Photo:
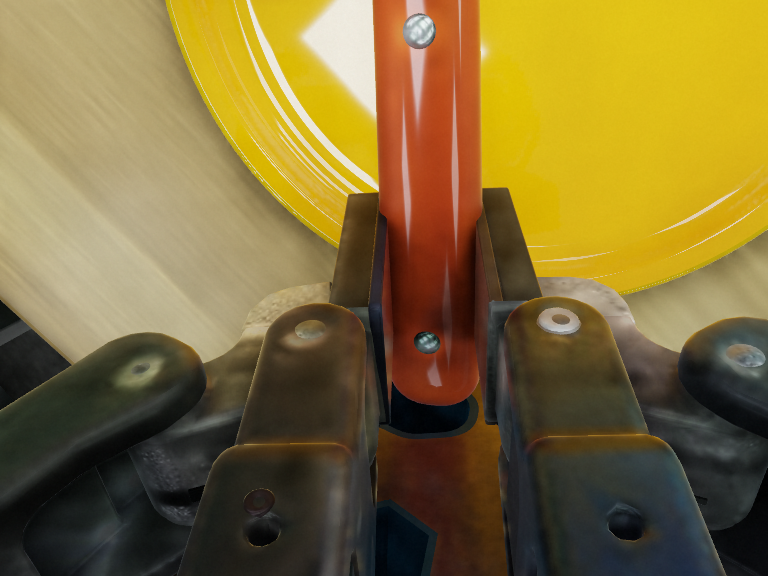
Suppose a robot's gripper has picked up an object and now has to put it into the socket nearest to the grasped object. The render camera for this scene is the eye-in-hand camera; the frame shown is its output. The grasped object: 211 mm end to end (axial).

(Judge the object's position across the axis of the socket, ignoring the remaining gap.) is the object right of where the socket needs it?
yes
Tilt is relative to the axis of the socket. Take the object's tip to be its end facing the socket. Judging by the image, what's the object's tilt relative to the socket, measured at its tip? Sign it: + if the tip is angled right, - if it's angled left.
4°
